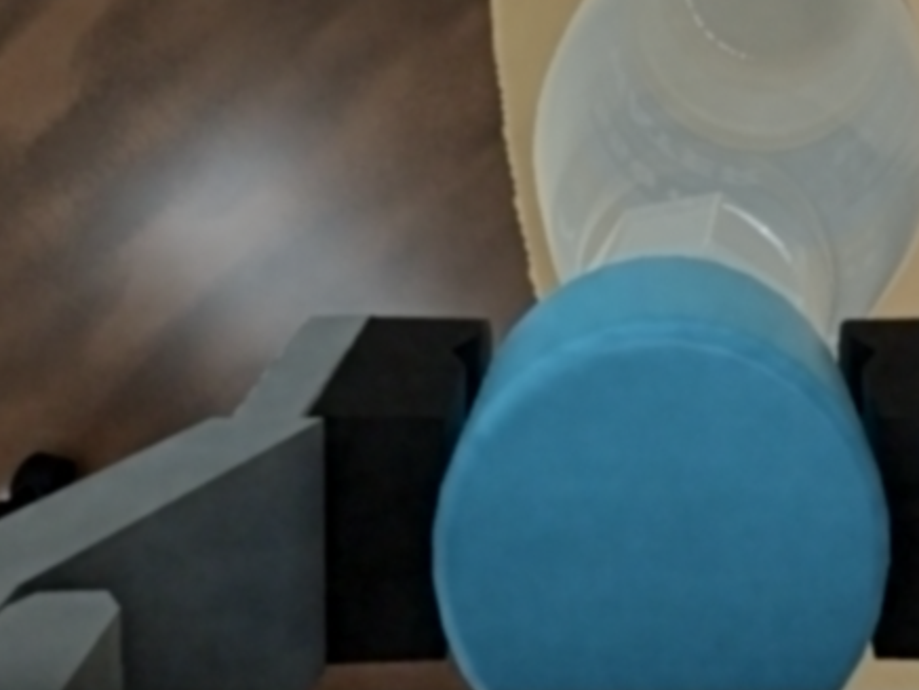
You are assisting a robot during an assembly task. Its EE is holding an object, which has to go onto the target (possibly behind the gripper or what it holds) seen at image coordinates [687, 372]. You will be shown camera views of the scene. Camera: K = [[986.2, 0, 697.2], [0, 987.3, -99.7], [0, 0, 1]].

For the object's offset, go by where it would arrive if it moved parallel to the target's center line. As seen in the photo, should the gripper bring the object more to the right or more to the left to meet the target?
It should bring it more to the right.
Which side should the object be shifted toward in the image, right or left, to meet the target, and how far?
Right, 0.7 mm
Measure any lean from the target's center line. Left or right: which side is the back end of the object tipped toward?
Right
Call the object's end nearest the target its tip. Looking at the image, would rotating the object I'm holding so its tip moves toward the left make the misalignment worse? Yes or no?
Yes
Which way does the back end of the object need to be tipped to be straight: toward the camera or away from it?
The back end needs to be tipped away from the camera.
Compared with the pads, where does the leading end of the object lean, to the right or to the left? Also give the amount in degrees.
0 degrees
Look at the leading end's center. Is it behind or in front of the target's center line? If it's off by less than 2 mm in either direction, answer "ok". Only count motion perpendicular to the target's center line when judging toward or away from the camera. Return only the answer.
ok
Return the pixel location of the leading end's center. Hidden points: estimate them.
[663, 440]
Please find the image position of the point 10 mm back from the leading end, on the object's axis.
[663, 514]
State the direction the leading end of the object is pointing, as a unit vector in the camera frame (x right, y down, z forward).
[-0.03, 0.02, 1.00]
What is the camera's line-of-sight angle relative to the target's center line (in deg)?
31
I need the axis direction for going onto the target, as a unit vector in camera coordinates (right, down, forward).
[0.11, -0.08, 0.99]
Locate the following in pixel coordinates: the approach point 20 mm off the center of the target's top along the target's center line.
[653, 530]
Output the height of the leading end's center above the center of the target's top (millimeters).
9.3
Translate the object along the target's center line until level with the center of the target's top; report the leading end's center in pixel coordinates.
[678, 376]
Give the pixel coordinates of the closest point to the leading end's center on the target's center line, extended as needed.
[673, 436]
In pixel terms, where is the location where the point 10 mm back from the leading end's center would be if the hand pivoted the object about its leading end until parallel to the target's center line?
[644, 527]
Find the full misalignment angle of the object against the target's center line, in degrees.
10
